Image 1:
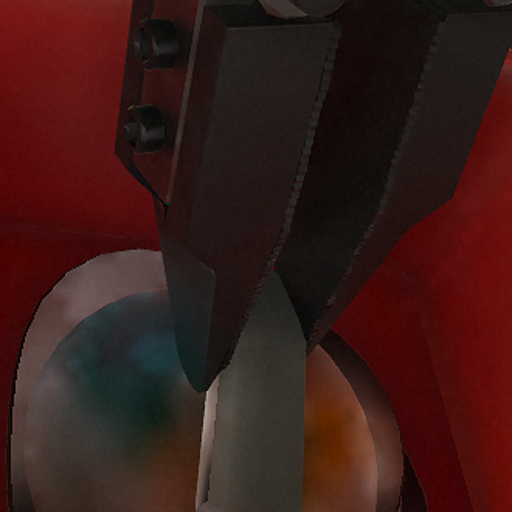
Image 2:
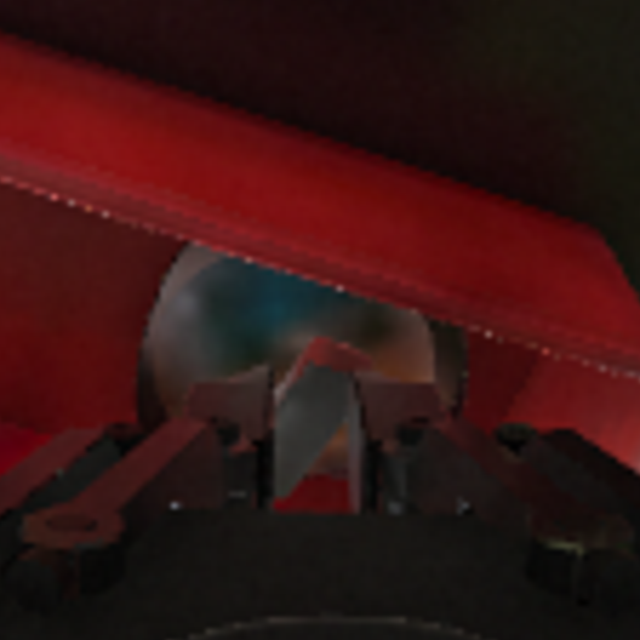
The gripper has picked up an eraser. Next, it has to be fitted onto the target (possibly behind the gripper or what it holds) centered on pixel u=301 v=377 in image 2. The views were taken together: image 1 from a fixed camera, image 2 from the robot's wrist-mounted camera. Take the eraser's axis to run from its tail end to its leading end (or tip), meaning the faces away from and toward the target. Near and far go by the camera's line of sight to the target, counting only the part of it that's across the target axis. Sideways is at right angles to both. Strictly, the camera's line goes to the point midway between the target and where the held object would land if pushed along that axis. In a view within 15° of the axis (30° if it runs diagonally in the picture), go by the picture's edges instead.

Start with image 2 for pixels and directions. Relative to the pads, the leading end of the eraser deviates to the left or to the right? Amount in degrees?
Unclear from this view: probably between 9° left and 19° right. I'd look again from closer, or from another side.
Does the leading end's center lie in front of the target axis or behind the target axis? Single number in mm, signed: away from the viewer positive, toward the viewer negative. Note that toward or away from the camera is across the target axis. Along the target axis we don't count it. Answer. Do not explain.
0.2
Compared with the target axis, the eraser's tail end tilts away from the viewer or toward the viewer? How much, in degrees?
8° away
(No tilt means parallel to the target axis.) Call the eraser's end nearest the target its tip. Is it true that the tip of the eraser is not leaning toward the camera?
No
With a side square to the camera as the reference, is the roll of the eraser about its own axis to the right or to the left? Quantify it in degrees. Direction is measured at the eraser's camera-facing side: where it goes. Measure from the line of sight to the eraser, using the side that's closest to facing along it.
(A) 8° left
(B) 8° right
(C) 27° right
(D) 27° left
C
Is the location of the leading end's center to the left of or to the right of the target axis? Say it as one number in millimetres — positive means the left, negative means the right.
0.1
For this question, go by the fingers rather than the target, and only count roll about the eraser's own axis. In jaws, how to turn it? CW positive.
-27°
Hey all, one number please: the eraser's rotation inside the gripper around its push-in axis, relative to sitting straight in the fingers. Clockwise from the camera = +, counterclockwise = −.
27°
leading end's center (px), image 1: [244, 403]
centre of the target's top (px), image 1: [226, 428]
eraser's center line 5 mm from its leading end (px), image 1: [256, 391]
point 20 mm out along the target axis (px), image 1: [270, 362]
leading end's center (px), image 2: [300, 404]
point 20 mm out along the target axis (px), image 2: [300, 438]
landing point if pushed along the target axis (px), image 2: [300, 378]
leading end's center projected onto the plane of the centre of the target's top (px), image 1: [225, 430]
